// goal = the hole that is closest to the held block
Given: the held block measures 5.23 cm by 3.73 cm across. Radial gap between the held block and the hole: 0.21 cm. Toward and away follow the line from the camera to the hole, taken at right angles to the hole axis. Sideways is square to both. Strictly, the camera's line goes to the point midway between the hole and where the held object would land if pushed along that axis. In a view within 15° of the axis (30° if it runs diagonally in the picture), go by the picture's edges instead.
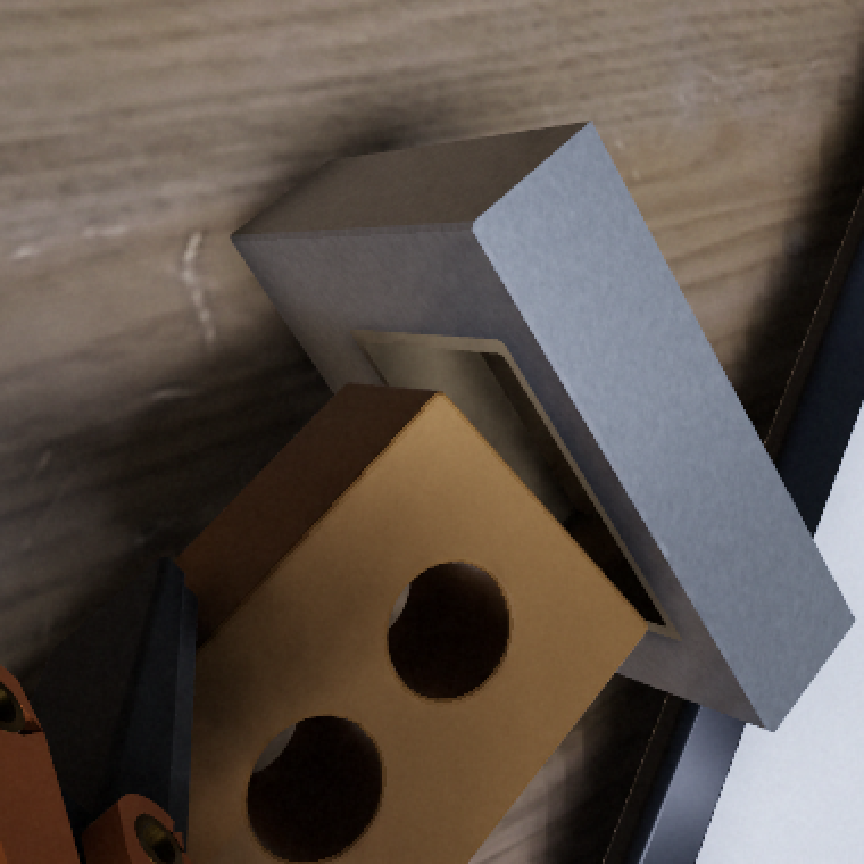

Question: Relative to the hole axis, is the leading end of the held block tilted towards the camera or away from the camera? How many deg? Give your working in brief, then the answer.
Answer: If it were straight, the held block would be seen about 69° from end-on
It's seen about 76° from end-on
Its rear end leans 76 - 69 = 7° away from the camera, so its leading end points towards the camera
So: Towards, 7°
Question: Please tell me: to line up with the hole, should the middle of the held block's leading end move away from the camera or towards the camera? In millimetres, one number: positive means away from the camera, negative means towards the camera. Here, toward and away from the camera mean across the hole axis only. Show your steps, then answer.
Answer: Leading end at [494, 497], hole at [509, 480]
Gap along the axis ≈ 6.1 mm
Pushed straight in, it lands at [519, 472]
Its miss has a component of 12.3 px towards the camera
Scale that way ≈ 2.33 px/mm
Offset = 12.3 / 2.33 = 5.3 mm
So: 5.3
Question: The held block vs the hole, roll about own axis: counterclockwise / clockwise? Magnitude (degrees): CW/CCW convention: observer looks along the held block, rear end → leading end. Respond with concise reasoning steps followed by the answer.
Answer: Across its leading end, its midline runs from [391, 382] to [590, 604]
Matched to the hole, that would run from [400, 383] to [579, 599]
So it's rolled about 7° counterclockwise
So: Counterclockwise, 7°
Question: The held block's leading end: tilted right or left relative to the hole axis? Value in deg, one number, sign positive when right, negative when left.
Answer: -3
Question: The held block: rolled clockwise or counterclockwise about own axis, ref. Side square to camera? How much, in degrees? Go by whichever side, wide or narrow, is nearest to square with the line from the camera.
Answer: Clockwise, 25°
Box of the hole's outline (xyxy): [360, 341, 668, 627]
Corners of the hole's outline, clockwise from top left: [360, 341], [502, 353], [668, 627], [515, 578]
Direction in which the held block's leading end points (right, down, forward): [0.64, -0.68, 0.36]
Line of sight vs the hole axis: 68°
